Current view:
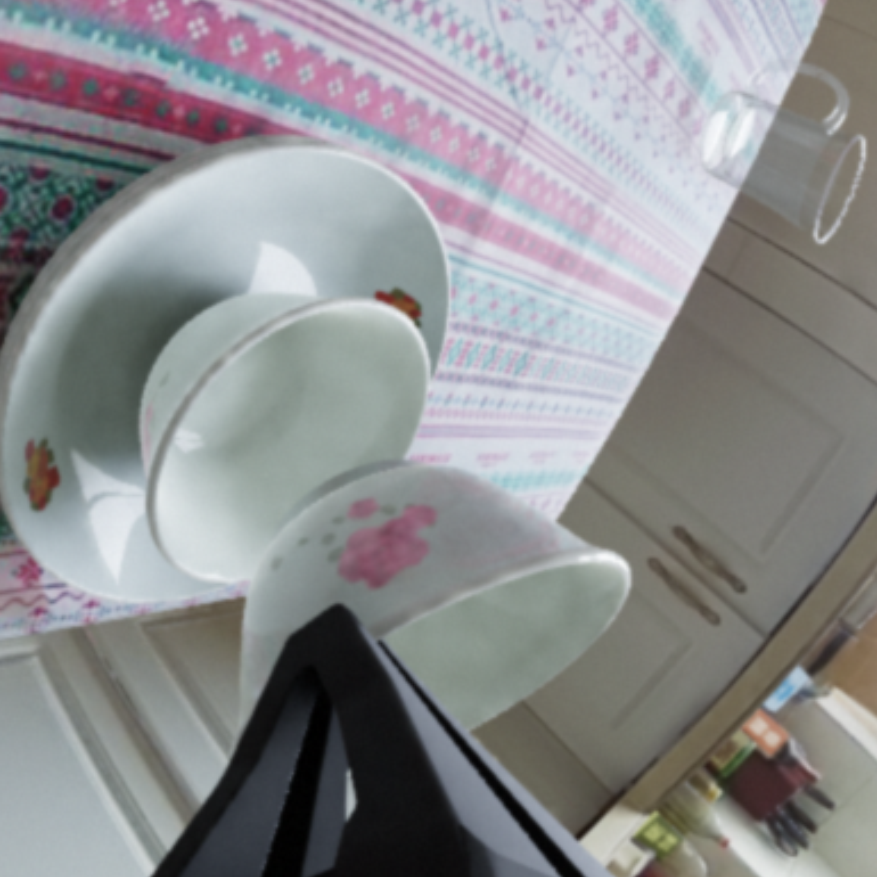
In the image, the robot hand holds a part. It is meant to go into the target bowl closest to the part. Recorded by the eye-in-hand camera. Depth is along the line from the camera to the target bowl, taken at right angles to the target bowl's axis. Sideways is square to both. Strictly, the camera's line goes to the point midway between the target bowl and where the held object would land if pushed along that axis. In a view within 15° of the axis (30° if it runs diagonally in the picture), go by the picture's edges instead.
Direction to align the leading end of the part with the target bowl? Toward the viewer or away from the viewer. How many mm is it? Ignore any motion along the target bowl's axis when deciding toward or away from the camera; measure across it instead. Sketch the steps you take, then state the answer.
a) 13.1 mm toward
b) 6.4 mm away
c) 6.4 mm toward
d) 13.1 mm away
Leading end at (359,525), target bowl at (304,455)
Gap along the axis ≈ 35.7 mm
Pushed straight in, it lands at (288,453)
Its miss has a component of 12.3 px toward the viewer
Scale that way ≈ 1.93 px/mm
Offset = 12.3 / 1.93 = 6.4 mm
So: b
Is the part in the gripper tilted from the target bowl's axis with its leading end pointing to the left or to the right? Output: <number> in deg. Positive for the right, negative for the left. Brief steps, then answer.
Leading end at (359,525)
50 mm back along its center line: (437,678)
If it were straight, that would be at (481,648)
The difference has a component of 52.2 px to the left
At about 4.02 px/mm, that's 52.2 / 4.02 = 13.0 mm
Its back end leans asin(13.0 / 50) = 15° that way, so its leading end points to the right
So: 15
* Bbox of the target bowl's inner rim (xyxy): [159, 309, 424, 576]
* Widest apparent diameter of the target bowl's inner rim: 322 px
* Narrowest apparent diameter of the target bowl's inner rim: 195 px
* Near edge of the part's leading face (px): (319,485)
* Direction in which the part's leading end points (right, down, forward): [-0.37, -0.72, 0.58]
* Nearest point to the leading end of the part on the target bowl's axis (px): (374,525)
